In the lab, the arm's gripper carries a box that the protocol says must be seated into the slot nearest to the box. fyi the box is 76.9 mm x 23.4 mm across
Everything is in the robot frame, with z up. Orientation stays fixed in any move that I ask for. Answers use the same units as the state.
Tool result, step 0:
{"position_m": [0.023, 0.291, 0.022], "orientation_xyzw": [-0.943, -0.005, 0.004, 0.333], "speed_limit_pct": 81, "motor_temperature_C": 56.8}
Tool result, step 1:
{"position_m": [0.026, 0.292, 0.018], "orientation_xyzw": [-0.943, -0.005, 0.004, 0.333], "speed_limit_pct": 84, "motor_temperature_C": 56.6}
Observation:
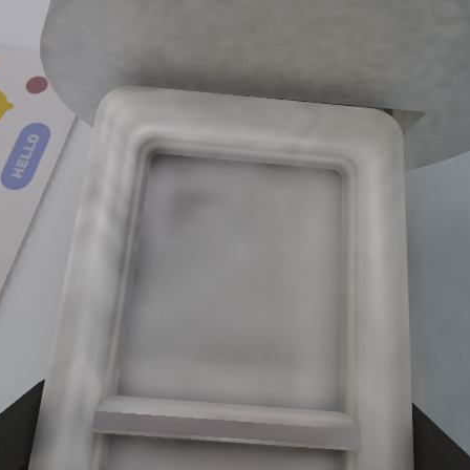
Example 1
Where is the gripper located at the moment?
[0.026, 0.292, 0.018]
